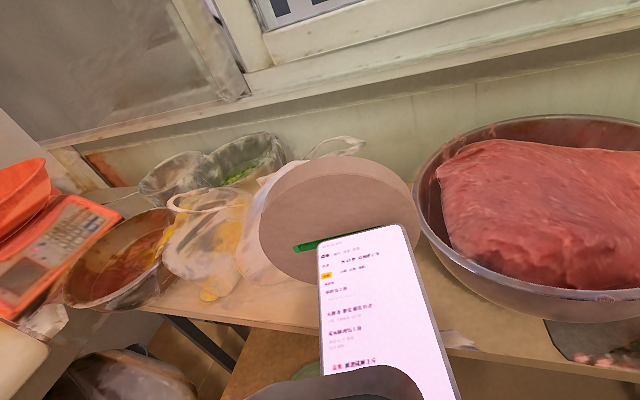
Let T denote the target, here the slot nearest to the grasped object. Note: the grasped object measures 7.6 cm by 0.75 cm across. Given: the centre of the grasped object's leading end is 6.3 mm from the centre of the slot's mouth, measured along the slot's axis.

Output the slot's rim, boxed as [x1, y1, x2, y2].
[296, 225, 383, 251]

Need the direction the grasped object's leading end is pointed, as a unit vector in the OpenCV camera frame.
[-0.04, -0.65, 0.76]

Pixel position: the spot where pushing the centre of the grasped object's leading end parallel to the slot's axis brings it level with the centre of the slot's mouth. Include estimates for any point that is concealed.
(358, 228)

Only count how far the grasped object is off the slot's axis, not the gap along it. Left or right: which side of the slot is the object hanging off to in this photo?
right

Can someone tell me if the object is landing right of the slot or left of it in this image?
It's landing right of it.

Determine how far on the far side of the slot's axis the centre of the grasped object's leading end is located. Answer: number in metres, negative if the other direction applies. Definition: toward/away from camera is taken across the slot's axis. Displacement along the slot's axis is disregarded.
-0.011

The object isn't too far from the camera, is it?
No, it isn't.

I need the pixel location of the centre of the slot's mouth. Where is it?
(339, 239)

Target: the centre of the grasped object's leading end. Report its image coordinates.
(358, 234)

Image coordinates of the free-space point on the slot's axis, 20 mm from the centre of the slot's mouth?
(340, 256)

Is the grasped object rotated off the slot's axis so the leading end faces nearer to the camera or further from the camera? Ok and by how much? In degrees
nearer, 2 degrees

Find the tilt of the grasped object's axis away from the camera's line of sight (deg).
48 degrees

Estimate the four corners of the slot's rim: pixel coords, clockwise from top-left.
(296, 245), (381, 225), (383, 232), (300, 251)

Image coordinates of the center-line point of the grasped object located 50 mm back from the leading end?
(367, 284)

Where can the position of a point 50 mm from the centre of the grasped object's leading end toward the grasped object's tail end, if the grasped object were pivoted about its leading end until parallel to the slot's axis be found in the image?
(365, 282)

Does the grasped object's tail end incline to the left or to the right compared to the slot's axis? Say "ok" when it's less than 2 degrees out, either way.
ok
